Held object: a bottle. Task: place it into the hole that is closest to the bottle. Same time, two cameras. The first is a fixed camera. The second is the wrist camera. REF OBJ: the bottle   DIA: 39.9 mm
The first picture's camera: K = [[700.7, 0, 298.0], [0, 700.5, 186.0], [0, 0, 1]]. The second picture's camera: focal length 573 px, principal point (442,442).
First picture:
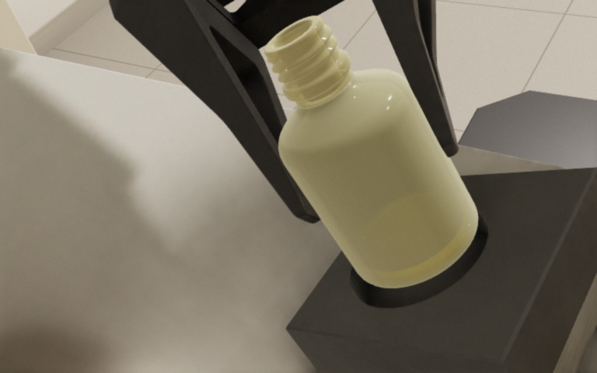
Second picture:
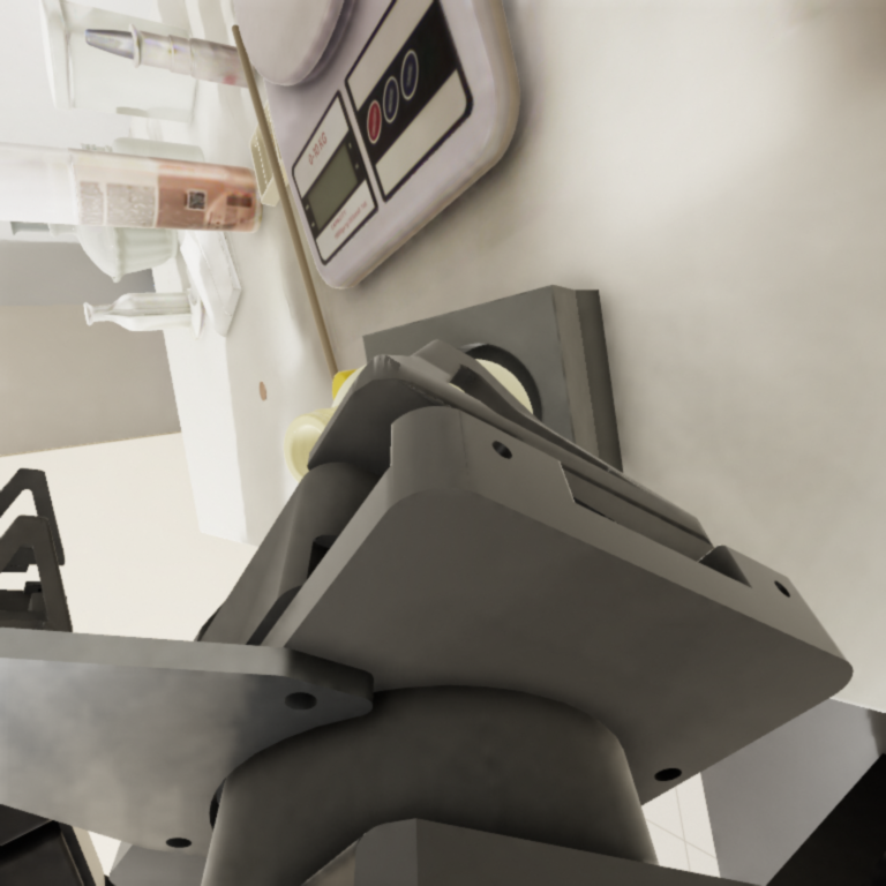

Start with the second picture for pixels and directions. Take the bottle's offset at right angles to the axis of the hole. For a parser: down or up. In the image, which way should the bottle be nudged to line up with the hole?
up
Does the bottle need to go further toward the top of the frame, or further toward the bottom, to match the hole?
Further toward the top
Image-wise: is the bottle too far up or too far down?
Too far down
